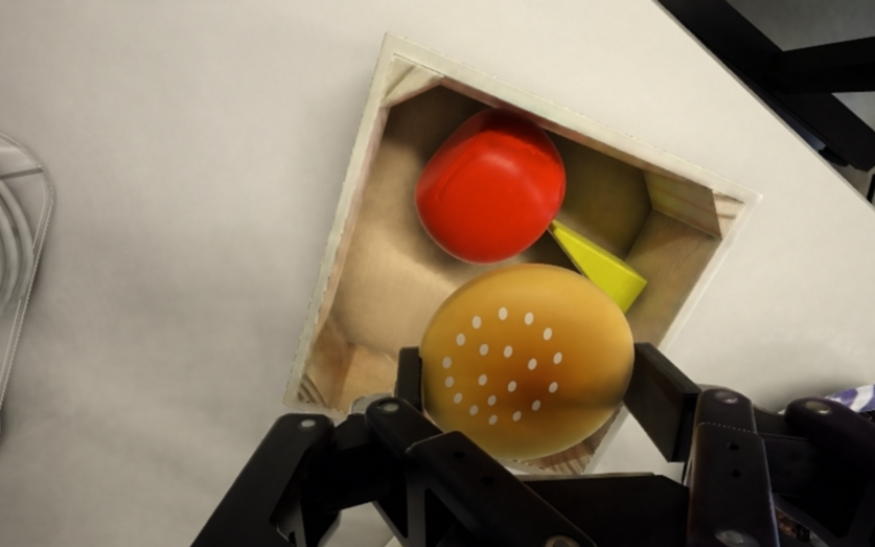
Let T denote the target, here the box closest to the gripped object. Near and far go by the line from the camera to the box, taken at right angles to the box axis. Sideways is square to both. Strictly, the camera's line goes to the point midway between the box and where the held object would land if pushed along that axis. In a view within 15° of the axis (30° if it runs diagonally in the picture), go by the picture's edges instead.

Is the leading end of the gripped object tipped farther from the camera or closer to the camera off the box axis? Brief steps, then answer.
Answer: If it were straight, the gripped object would be seen about 30° from end-on
It's seen about 32° from end-on
Its rear end leans 32 - 30 = 2° farther from the camera, so its leading end points closer to the camera
Final answer: Closer

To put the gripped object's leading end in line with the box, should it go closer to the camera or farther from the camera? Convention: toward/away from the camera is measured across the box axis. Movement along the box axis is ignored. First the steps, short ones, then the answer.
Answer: Leading end at (521, 360), box at (504, 307)
Gap along the axis ≈ 21.8 mm
Pushed straight in, it lands at (511, 332)
Its miss has a component of 26.1 px farther from the camera
Scale that way ≈ 2.49 px/mm
Offset = 26.1 / 2.49 = 10.5 mm
Final answer: Closer

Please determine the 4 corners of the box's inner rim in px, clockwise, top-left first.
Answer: (393, 52), (746, 203), (578, 479), (293, 398)

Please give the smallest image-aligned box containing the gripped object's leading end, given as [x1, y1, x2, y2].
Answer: [419, 262, 624, 442]

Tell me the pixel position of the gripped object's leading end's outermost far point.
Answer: (548, 437)

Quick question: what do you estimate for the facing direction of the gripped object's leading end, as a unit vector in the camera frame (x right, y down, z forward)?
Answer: [-0.05, -0.45, 0.89]

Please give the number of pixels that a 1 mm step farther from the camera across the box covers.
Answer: 2.6

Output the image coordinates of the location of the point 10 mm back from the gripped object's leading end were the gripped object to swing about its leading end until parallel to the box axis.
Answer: (526, 376)
